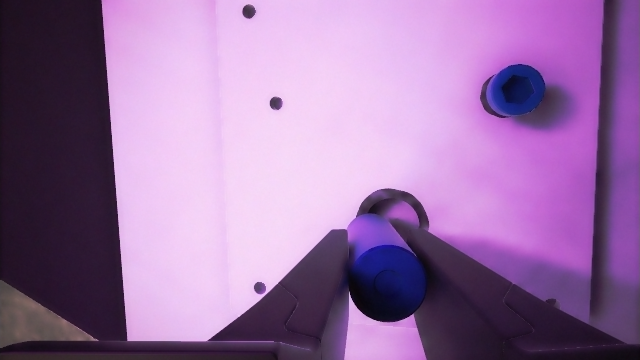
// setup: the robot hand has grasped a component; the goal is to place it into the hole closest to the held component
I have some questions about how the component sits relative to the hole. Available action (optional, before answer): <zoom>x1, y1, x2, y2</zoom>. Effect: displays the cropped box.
<zoom>290, 150, 460, 320</zoom>
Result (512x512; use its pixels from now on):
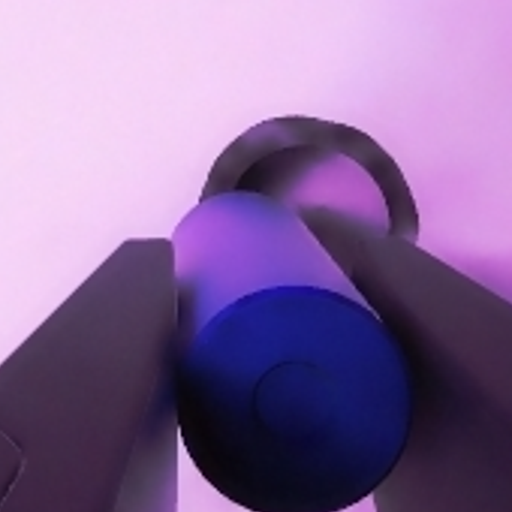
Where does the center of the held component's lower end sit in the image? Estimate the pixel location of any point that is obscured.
(240, 266)
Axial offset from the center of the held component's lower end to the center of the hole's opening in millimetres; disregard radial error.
Unclear when looking along the axis: about 0 to 6 mm. A side view would help.
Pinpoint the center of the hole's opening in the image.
(306, 225)
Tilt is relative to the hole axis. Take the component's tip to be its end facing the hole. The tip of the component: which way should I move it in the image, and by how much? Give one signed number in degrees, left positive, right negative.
-10°
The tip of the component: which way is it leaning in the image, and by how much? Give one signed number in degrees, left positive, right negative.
10°
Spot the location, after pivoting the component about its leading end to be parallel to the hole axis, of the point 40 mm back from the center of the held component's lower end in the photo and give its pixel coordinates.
(179, 399)
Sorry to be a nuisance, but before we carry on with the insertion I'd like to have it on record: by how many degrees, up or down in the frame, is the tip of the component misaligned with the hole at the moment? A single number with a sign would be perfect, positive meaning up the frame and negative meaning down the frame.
-4°
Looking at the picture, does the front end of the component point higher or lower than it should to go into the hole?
lower
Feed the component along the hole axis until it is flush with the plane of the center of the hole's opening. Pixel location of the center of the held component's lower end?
(242, 262)
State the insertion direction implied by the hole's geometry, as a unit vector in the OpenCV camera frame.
[0.22, -0.11, 0.97]
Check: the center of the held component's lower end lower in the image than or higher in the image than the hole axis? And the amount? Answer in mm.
lower, 4.2 mm
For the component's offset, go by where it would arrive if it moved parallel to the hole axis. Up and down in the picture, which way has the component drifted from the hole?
Down
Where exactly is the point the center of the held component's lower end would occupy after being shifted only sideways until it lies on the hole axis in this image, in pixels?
(305, 229)
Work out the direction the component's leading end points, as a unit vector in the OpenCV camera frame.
[0.04, -0.05, 1.00]
